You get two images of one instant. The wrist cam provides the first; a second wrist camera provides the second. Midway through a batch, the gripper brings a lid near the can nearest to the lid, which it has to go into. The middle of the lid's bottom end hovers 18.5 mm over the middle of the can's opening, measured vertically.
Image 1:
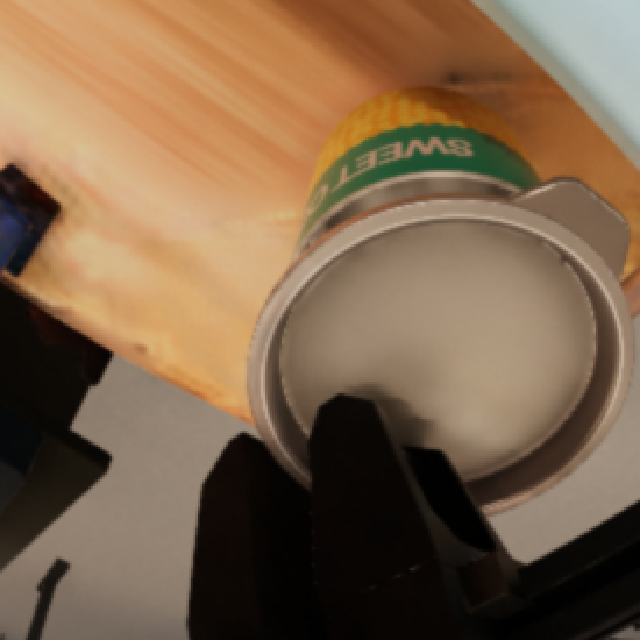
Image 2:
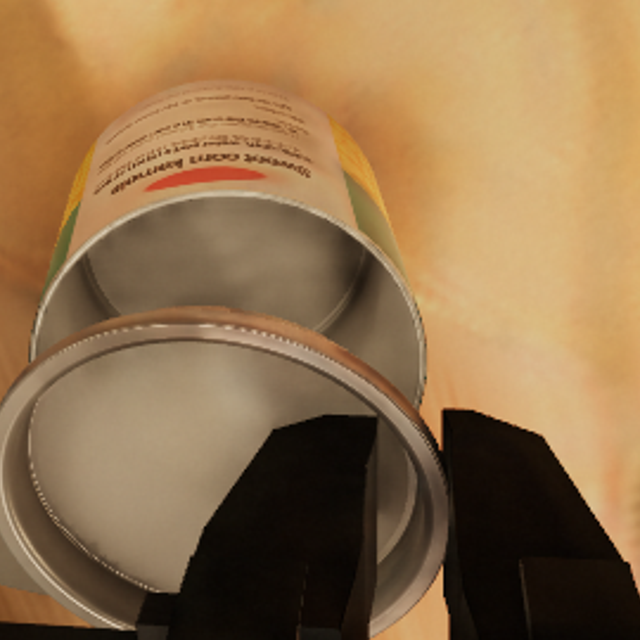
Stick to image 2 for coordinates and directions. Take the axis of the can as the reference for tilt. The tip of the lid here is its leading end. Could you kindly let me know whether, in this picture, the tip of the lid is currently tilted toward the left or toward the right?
The tip is tilted toward the right.
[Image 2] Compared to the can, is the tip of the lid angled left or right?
Right.
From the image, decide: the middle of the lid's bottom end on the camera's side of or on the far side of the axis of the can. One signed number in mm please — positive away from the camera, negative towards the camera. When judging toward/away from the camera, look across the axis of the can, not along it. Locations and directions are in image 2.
3.3
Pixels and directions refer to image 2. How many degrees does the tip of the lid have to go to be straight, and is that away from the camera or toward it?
9°, away from the camera
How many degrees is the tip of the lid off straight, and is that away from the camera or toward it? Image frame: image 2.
9°, toward the camera
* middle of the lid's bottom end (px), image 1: (441, 364)
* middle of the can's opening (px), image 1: (437, 311)
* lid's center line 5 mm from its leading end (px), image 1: (445, 381)
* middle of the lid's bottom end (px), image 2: (221, 463)
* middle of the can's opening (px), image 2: (228, 373)
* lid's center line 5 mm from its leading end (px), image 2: (216, 489)
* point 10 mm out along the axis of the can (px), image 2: (229, 409)
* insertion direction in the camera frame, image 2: [0.00, -0.38, 0.93]
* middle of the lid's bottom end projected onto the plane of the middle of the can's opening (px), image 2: (220, 392)
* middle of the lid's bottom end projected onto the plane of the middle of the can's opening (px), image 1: (433, 297)
